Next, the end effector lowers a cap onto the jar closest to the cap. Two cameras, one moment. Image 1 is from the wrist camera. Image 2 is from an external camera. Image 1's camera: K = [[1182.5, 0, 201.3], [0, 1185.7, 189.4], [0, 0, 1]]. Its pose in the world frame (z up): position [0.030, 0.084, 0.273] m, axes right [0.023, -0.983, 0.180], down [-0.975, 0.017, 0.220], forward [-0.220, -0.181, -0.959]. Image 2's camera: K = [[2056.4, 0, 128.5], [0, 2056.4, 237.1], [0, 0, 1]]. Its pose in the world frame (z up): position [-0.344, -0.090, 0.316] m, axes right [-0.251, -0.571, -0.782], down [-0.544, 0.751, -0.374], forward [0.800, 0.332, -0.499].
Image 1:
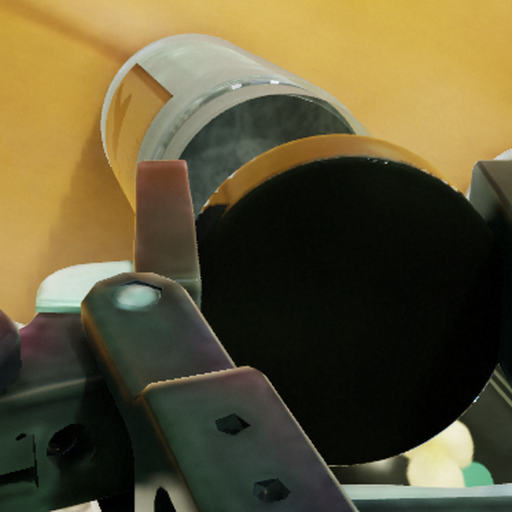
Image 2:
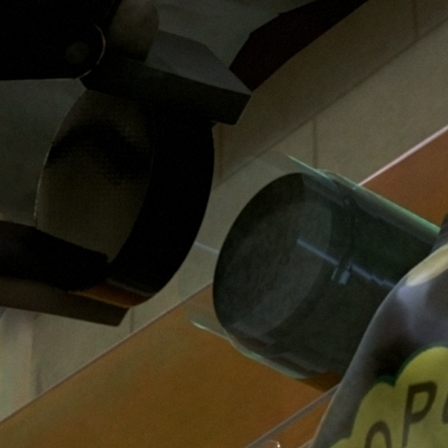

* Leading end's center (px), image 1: [333, 284]
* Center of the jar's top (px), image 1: [269, 200]
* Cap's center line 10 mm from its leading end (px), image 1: [344, 310]
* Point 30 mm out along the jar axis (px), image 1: [317, 247]
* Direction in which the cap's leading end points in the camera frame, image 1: [-0.05, -0.28, 0.96]
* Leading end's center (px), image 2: [148, 196]
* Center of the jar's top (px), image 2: [270, 254]
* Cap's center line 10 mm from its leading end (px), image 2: [105, 183]
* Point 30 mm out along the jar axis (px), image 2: [156, 198]
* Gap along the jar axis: 34.4 mm
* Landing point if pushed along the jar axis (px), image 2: [280, 261]
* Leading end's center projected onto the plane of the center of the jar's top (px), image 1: [275, 225]
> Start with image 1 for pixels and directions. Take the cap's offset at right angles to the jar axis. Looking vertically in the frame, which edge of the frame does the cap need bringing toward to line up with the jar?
The top edge
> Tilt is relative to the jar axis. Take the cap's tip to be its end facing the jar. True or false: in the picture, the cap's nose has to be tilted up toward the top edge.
False
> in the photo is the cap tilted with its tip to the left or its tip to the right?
right
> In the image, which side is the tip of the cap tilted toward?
Right
